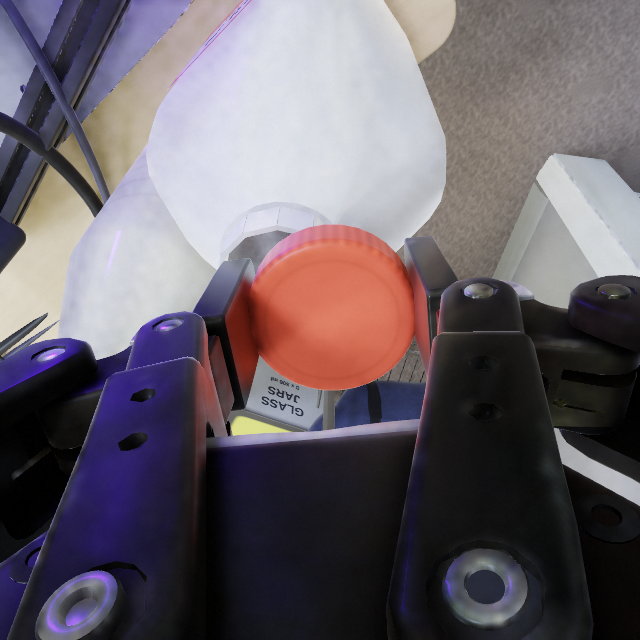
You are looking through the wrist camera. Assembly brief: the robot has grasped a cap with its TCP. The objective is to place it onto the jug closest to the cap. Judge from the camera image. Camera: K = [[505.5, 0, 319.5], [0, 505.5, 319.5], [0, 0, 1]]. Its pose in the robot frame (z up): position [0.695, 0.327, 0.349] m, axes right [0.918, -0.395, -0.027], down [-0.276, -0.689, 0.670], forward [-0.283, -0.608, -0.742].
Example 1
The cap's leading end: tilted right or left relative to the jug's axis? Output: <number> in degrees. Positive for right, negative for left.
+1

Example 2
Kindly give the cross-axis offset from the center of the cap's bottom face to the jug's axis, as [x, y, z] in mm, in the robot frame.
[-12.4, 5.1, 0.0]

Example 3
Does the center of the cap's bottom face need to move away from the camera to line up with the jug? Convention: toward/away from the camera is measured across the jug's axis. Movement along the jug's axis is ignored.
Yes

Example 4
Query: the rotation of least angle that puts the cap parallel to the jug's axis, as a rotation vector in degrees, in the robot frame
[12, -6, 0]

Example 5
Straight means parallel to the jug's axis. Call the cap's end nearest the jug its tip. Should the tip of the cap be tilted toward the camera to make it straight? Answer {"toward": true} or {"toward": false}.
{"toward": true}

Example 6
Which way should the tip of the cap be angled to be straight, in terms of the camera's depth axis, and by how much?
Toward the camera, 13°

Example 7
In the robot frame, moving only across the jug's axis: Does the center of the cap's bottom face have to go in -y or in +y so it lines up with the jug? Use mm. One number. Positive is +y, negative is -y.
+5.1

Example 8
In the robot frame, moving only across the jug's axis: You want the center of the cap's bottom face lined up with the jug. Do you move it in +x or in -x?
-x

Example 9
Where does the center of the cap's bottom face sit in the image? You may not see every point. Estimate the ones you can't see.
[331, 298]

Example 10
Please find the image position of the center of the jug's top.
[281, 281]

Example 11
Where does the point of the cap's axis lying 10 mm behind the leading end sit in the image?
[331, 317]

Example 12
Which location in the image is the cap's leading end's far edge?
[324, 364]

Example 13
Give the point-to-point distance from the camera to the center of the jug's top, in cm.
13.4 cm

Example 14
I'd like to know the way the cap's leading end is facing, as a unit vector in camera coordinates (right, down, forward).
[0.02, -0.48, 0.88]

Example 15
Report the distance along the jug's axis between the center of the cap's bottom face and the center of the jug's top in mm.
6.7 mm

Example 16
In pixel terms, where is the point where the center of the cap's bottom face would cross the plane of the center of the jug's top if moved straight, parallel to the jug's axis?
[332, 282]

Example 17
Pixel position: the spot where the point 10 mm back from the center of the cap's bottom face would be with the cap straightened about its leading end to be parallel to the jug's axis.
[331, 325]
